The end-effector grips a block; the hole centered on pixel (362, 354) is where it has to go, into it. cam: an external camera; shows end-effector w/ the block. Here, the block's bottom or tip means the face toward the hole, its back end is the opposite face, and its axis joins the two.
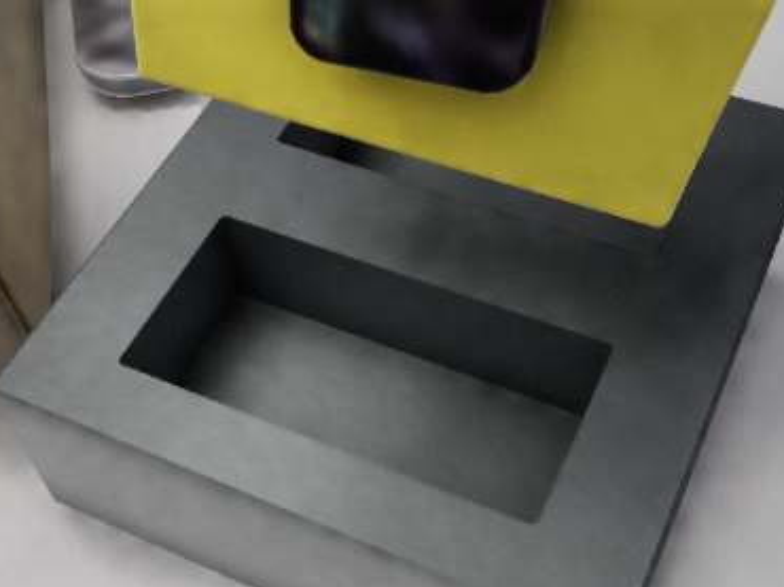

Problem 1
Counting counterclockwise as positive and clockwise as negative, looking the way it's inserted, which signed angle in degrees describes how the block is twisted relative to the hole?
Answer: 7.0°
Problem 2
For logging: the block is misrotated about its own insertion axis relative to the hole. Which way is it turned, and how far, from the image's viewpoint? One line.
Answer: counterclockwise 7.0 degrees
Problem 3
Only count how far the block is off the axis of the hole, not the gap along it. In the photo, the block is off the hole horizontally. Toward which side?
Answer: The right side
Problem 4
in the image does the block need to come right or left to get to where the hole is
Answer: left
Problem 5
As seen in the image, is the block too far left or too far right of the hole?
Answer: Too far right
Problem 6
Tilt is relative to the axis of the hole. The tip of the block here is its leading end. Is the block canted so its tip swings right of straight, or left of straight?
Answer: Left
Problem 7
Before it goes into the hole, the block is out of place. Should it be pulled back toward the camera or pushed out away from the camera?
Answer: Pulled back
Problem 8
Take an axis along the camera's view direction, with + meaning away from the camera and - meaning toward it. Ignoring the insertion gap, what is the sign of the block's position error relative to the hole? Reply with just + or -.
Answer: +
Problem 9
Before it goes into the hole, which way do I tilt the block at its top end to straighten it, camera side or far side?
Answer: Camera side
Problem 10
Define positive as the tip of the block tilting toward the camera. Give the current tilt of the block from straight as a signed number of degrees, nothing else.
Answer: 1.5
